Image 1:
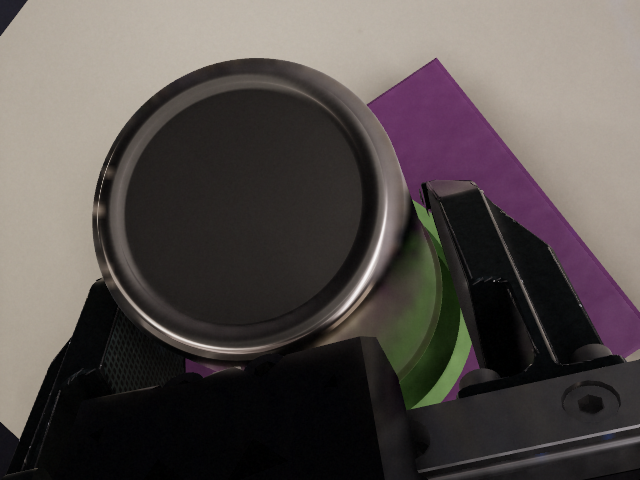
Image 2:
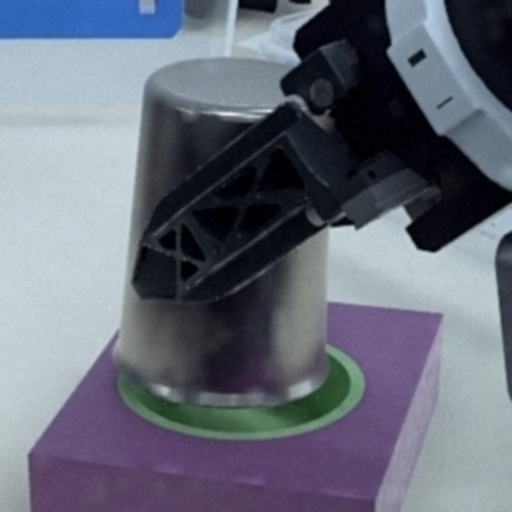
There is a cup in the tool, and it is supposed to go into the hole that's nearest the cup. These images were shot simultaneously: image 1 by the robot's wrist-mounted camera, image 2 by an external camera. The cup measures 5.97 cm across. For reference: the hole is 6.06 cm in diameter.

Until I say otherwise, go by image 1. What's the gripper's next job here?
Tilt the cup's tail end 3 deg left, pivoting on its leading end. Move the cup 3.5 mm right and 4.3 mm down in the image. Then slide it straight in.
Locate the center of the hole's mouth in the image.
(338, 309)
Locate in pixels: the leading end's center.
(320, 288)
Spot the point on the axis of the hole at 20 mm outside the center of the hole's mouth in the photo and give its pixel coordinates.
(322, 294)
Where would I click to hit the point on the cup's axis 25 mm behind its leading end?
(302, 269)
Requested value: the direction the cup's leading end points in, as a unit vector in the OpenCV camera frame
[0.16, 0.23, 0.96]
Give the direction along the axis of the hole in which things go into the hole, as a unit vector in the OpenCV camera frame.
[0.20, 0.26, 0.95]
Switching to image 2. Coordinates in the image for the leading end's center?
(220, 359)
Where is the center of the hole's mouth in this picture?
(240, 380)
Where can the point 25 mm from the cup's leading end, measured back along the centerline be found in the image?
(226, 275)
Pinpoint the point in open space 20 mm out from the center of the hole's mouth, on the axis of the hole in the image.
(241, 314)
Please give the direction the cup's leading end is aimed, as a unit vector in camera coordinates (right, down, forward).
[-0.04, 0.88, 0.47]
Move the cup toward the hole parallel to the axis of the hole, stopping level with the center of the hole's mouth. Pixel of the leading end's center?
(220, 379)
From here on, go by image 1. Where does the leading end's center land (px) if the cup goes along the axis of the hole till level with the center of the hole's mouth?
(325, 292)
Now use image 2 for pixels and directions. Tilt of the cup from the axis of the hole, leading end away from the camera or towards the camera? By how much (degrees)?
1 deg towards
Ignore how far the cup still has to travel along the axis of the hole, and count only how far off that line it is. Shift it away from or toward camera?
Toward
